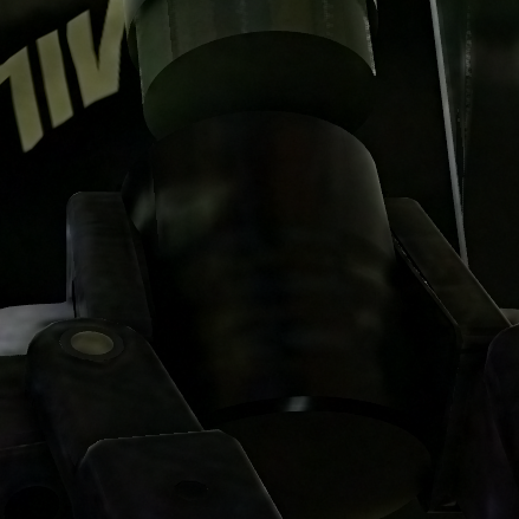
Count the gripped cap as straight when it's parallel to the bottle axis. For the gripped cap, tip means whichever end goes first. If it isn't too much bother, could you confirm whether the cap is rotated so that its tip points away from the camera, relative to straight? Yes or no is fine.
Yes
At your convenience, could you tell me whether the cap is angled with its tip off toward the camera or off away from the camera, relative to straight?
Away
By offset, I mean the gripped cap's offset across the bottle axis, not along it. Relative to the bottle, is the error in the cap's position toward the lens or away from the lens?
Away from the lens
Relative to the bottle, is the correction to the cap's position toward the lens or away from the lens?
Toward the lens
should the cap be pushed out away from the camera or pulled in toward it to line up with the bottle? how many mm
pulled in toward the camera, 8.1 mm
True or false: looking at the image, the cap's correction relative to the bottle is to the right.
True
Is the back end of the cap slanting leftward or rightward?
It slants rightward.
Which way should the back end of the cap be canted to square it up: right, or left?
It should be canted left.
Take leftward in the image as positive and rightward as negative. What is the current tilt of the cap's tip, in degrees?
2°
